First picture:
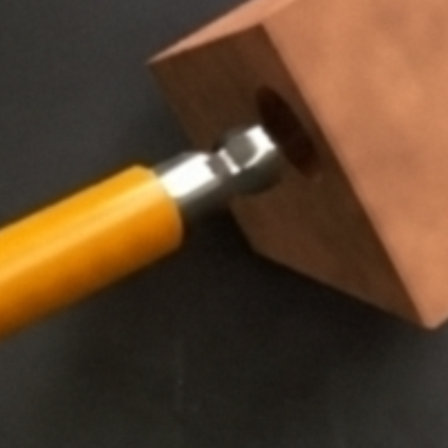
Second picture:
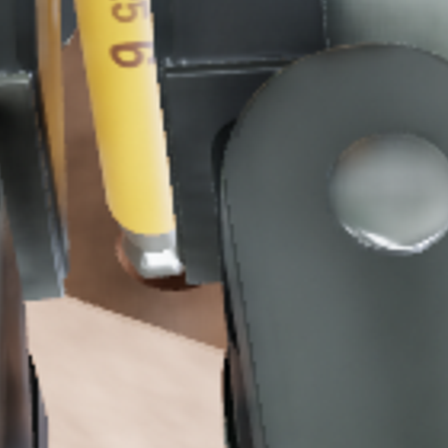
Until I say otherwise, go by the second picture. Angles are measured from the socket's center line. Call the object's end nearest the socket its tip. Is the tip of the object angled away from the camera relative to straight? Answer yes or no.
yes
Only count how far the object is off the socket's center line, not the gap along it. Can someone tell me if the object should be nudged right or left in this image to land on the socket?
It should be nudged right.
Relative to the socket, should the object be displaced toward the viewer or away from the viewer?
Away from the viewer
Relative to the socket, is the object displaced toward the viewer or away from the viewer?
Toward the viewer
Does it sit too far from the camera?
No.
